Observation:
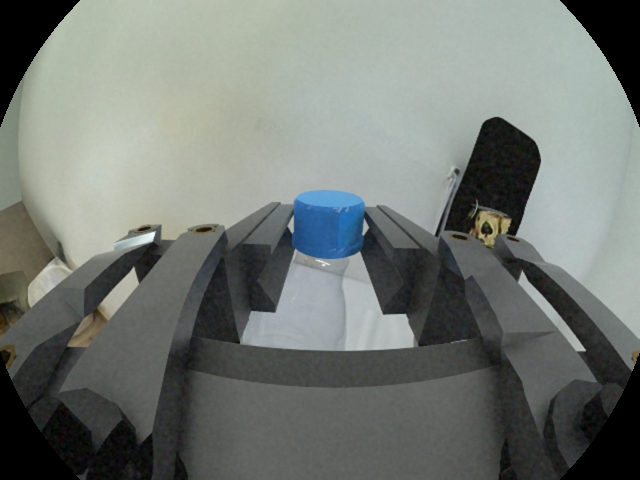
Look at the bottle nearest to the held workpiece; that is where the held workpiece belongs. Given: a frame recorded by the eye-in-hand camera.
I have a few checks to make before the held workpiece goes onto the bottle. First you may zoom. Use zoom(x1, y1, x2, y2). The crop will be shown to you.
zoom(270, 180, 380, 290)
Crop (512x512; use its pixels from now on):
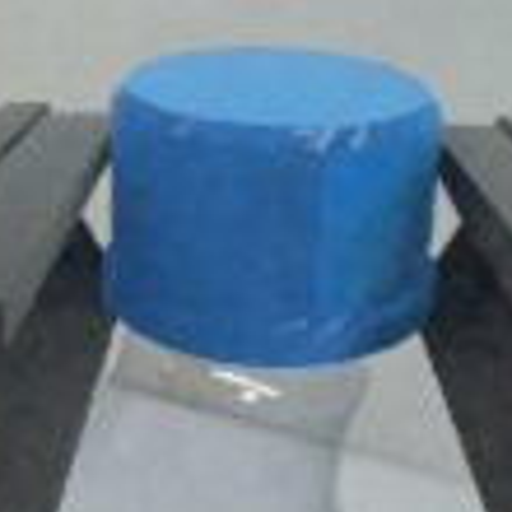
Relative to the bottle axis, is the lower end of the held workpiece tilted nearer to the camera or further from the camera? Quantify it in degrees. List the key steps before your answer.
If it were straight, the held workpiece would be seen about 66° from end-on
It's seen about 64° from end-on
Its top leans 66 - 64 = 2° nearer to the camera, so its lower end points further from the camera
=> 2° further
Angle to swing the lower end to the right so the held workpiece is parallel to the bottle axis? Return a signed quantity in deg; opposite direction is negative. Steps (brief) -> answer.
Lower end at [268, 285]
20 mm back along its center line: [277, 90]
If it were straight, that would be at [332, 98]
The difference has a component of 54.2 px to the left
At about 10.8 px/mm, that's 54.2 / 10.8 = 5.0 mm
Its top leans asin(5.0 / 20) = 14° that way, so its lower end points to the right
=> -14
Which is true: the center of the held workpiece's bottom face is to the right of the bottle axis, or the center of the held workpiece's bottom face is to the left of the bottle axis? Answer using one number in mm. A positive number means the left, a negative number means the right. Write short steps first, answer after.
Lower end at [268, 285], bottle at [253, 336]
Gap along the axis ≈ 6.1 mm
Pushed straight on, it lands at [250, 338]
Its miss has a component of 2.0 px to the left
Scale that way ≈ 9.81 px/mm
Offset = 2.0 / 9.81 = 0.2 mm
=> 0.2
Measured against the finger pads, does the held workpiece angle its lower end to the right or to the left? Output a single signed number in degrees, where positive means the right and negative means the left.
0
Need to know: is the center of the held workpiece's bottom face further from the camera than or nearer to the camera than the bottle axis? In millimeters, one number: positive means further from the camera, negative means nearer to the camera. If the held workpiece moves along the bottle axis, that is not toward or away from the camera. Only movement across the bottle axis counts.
-0.6
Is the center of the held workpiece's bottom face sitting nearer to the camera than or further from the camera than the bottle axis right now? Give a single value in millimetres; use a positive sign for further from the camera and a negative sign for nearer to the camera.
-0.6
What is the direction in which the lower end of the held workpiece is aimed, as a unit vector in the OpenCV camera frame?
[-0.03, 0.90, 0.43]
